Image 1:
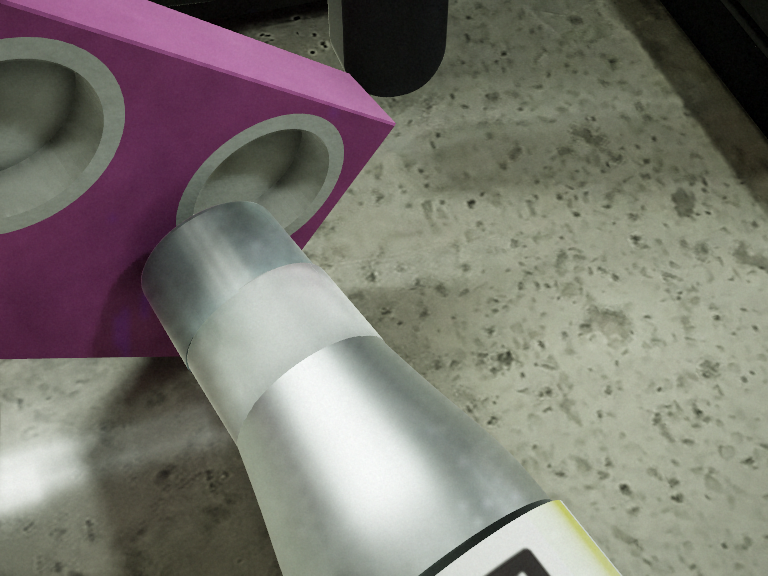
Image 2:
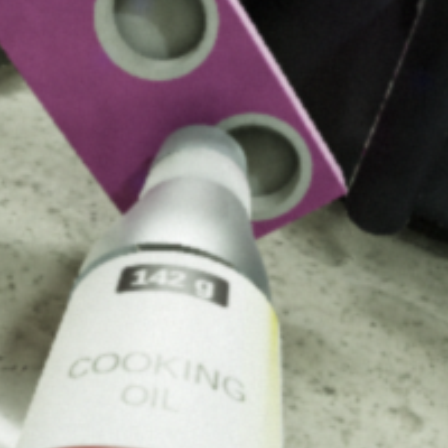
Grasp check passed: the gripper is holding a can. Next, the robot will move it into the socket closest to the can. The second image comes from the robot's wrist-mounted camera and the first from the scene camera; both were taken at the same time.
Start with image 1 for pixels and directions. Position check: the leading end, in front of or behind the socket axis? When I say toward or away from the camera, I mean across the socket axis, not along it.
in front
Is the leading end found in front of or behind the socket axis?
in front
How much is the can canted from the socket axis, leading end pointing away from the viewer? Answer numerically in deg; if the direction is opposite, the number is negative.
-3
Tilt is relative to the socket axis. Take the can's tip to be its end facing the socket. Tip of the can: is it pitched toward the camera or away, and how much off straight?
Toward, 3°
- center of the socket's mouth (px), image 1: [263, 191]
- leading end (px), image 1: [206, 251]
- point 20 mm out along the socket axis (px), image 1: [309, 248]
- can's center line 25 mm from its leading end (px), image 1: [265, 333]
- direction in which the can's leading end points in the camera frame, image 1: [-0.58, -0.72, 0.39]
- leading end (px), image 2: [201, 164]
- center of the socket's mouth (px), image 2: [253, 169]
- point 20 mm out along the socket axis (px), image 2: [252, 193]
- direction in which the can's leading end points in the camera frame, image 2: [0.01, -0.42, 0.91]
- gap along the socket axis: 8.0 mm
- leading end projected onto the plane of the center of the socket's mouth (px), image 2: [203, 155]
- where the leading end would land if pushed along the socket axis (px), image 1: [189, 227]
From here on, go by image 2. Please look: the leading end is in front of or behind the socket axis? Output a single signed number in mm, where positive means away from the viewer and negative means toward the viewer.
-3.3
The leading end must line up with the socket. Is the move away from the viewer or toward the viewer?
away
